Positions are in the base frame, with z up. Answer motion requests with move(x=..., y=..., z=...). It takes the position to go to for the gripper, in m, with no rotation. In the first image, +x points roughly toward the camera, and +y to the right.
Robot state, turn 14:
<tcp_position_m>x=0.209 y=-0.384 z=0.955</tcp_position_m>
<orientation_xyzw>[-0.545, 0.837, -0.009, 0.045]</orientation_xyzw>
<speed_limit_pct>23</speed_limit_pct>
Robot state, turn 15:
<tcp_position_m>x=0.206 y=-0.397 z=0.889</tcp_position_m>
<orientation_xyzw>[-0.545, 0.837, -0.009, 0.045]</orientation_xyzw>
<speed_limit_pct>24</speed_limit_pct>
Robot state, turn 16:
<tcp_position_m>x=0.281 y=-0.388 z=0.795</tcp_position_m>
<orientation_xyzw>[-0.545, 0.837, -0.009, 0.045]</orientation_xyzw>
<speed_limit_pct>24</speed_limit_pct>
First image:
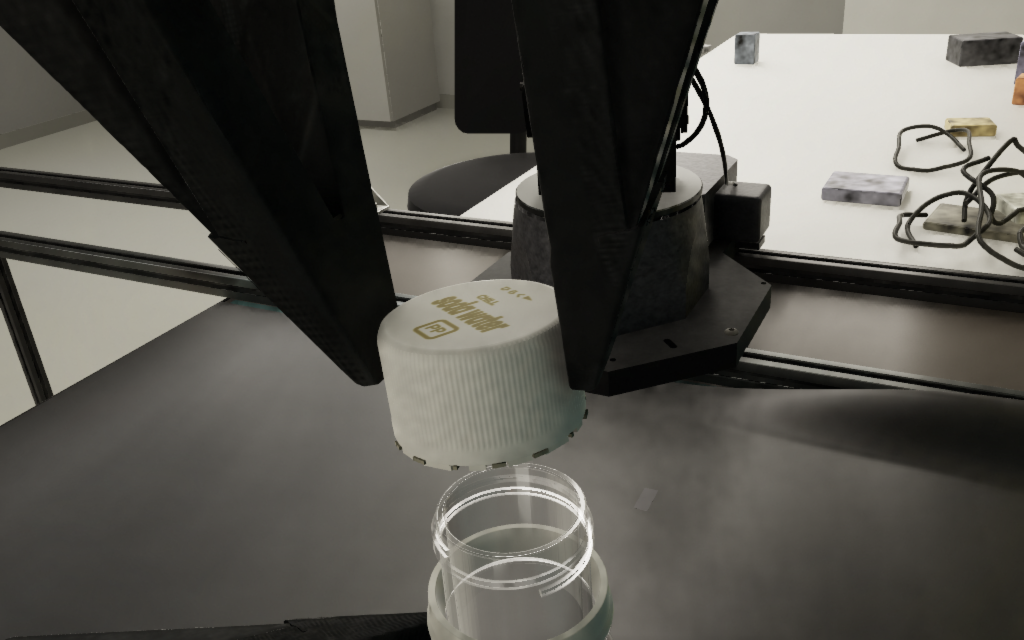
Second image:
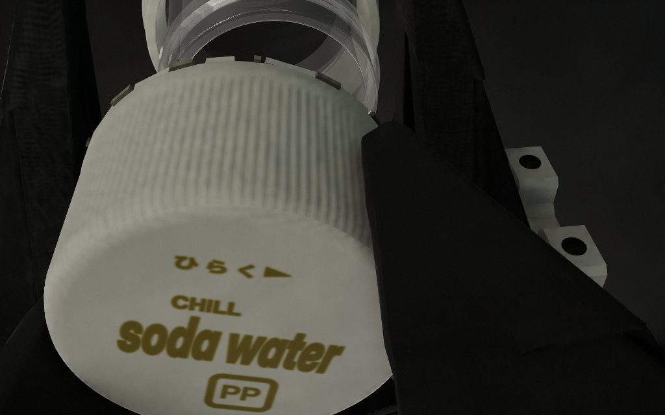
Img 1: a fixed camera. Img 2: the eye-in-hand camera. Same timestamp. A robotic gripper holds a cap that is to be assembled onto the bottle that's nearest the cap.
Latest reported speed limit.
24%
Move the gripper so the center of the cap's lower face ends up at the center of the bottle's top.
move(x=0.284, y=-0.386, z=0.780)
